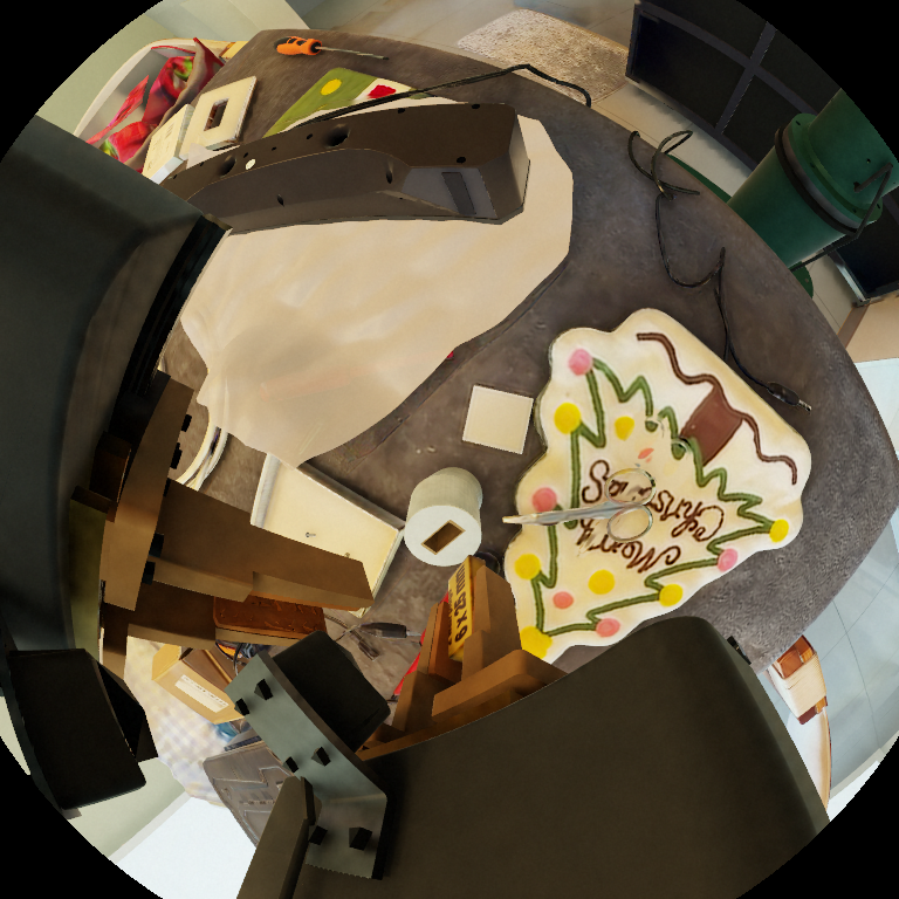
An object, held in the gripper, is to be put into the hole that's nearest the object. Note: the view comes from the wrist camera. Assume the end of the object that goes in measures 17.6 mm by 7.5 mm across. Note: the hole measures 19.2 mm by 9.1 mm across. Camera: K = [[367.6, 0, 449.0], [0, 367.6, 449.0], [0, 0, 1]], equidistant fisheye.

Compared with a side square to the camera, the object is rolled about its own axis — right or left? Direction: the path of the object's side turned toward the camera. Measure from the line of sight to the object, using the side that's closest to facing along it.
right
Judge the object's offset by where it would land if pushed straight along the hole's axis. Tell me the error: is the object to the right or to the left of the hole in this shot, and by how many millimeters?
To the right, 11 millimeters
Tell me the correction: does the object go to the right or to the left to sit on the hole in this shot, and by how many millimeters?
To the left, 11 millimeters
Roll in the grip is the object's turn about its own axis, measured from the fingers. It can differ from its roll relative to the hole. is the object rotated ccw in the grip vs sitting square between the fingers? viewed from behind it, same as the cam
yes
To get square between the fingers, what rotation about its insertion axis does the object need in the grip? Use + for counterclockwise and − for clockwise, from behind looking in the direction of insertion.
-11.2°
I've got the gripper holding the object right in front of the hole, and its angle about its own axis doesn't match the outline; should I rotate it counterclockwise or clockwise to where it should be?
Rotate it 14.3° clockwise.
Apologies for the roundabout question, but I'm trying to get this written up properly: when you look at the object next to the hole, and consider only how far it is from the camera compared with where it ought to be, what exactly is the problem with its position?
It's too close to the camera
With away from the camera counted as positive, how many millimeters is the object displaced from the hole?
-8 mm
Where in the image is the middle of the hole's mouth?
(442, 537)
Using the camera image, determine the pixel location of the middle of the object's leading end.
(466, 569)
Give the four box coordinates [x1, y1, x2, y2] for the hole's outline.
[423, 521, 462, 553]
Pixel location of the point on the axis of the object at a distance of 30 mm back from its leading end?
(467, 625)
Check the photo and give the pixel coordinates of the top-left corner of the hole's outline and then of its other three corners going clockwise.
(423, 543), (449, 521), (462, 531), (436, 553)
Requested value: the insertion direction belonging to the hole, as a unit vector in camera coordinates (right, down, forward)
[0.02, -0.40, 0.92]
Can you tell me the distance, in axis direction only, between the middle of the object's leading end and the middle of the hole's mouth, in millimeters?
33 mm
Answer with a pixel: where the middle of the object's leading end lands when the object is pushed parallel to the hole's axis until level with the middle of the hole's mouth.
(464, 524)
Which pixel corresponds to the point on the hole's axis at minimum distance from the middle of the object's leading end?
(440, 583)
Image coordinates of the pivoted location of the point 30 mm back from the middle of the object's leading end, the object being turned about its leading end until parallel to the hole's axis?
(467, 625)
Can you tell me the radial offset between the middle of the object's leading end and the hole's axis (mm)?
14 mm
